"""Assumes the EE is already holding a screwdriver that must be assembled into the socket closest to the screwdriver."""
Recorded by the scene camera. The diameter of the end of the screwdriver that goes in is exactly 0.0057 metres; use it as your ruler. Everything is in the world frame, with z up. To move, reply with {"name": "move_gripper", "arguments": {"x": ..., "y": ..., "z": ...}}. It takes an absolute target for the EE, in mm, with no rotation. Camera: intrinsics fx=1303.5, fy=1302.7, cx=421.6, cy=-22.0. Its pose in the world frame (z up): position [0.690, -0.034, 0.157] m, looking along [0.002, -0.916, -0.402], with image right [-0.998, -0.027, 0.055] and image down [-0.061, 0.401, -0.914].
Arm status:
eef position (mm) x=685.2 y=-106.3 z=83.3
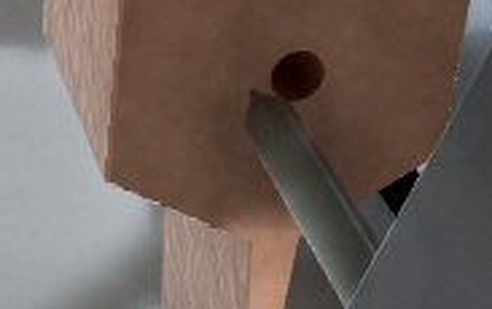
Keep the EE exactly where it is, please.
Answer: {"name": "move_gripper", "arguments": {"x": 685.2, "y": -106.3, "z": 83.3}}

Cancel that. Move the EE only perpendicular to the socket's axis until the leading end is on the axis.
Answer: {"name": "move_gripper", "arguments": {"x": 679.0, "y": -109.3, "z": 81.5}}
